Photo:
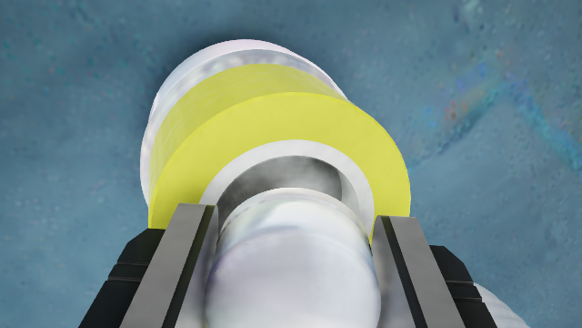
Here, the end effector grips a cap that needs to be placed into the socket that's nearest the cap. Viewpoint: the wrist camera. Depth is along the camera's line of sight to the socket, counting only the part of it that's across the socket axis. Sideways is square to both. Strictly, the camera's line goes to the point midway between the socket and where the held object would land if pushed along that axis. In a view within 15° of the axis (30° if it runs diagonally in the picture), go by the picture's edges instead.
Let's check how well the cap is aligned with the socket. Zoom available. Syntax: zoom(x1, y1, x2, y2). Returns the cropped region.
zoom(130, 38, 420, 328)
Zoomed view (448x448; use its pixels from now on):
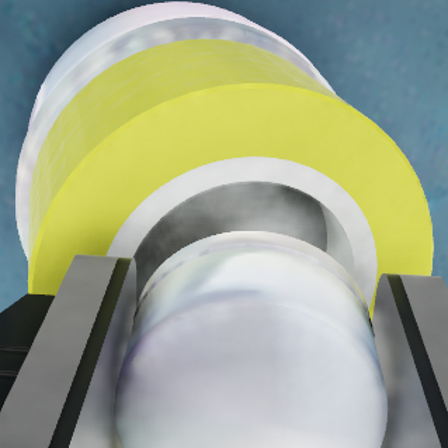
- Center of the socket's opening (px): (243,289)
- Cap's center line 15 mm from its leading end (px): (250,399)
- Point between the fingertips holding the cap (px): (252,360)
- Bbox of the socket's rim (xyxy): [125, 181, 354, 387]
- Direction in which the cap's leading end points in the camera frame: [0.02, -0.36, 0.93]
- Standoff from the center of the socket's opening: 5.8 mm
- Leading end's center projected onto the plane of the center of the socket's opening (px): (242,308)

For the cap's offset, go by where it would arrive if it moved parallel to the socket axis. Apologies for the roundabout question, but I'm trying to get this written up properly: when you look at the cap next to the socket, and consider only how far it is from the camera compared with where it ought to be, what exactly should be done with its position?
Move it closer to the camera

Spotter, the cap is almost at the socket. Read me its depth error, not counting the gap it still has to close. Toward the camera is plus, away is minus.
-2.6 mm

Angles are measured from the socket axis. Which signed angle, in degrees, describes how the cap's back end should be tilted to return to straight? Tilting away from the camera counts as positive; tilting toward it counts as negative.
+7°

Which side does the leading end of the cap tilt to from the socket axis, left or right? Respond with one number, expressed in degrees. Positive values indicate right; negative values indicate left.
14

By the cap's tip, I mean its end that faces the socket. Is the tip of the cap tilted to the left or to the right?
The tip is tilted to the right.

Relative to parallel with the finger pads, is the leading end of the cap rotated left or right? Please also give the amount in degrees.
Right, 1 deg
